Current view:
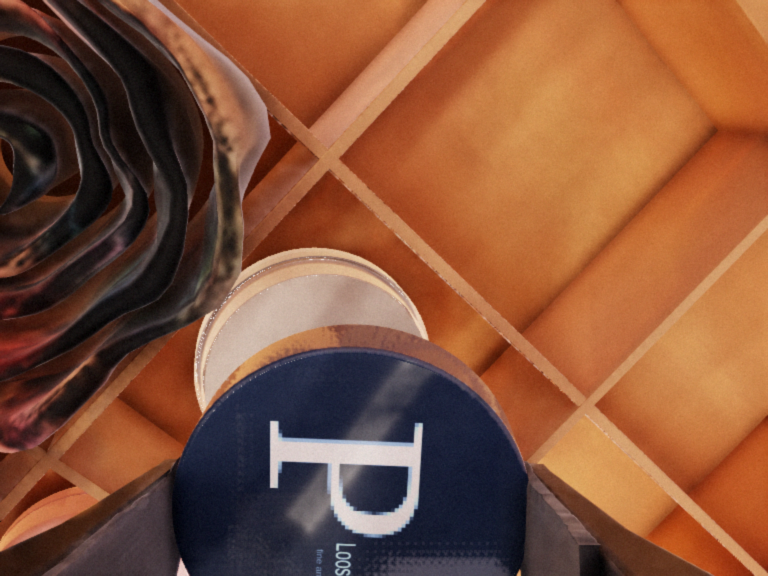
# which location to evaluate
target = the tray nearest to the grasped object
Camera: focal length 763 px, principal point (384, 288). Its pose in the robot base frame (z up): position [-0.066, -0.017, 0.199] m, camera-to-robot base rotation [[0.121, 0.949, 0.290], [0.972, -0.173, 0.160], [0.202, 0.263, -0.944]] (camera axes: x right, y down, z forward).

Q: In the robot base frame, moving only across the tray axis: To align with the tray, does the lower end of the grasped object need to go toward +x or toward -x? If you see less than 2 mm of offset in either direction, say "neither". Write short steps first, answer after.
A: Move to the right ≈ -0.6 mm, along [-0.14, 0.99, 0.00]
Move away from the viewer ≈ -1.5 mm, along [0.99, 0.14, 0.00]
x: -0.6 × -0.14 + -1.5 × 0.99 = -1.4 mm
So: neither
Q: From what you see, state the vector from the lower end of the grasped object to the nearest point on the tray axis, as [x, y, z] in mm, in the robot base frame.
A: [-1.4, -0.8, 0.0]
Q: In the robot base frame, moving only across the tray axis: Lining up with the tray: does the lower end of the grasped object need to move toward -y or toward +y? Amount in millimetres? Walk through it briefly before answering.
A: Move to the right ≈ -0.6 mm, along [-0.14, 0.99, 0.00]
Move away from the viewer ≈ -1.5 mm, along [0.99, 0.14, 0.00]
y: -0.6 × 0.99 + -1.5 × 0.14 = -0.8 mm
So: -y, 0.8 mm
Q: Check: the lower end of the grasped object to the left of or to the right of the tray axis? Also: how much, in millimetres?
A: right, 0.6 mm
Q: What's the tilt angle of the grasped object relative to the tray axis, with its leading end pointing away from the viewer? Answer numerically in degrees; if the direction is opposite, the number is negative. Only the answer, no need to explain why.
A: 5
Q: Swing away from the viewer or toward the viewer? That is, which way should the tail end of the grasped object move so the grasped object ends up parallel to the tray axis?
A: away
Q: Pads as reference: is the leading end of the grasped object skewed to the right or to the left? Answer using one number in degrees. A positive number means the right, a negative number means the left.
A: 0
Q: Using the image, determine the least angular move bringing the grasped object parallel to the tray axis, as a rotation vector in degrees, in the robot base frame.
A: [-12, 3, 0]
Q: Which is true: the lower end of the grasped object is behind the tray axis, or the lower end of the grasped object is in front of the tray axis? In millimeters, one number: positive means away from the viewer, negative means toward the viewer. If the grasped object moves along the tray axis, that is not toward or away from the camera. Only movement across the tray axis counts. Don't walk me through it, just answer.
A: 1.5
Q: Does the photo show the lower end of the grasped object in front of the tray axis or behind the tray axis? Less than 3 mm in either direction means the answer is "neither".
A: neither
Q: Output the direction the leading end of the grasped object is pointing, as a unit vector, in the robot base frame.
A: [0.05, 0.20, -0.98]
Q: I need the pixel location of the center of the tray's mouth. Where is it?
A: (335, 432)
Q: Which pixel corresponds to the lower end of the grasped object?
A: (354, 481)
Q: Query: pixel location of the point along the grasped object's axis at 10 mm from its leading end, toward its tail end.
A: (352, 508)
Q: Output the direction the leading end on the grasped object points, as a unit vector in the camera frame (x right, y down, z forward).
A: [0.01, -0.24, 0.97]
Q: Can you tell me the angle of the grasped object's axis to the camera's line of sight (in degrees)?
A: 28 degrees
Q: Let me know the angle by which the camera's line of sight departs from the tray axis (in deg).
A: 27 degrees
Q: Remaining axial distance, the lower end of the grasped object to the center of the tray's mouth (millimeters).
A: 19.3 mm
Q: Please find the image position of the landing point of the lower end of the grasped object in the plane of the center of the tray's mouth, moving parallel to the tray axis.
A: (340, 436)
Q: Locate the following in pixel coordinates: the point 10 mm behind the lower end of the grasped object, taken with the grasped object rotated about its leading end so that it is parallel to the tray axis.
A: (364, 508)
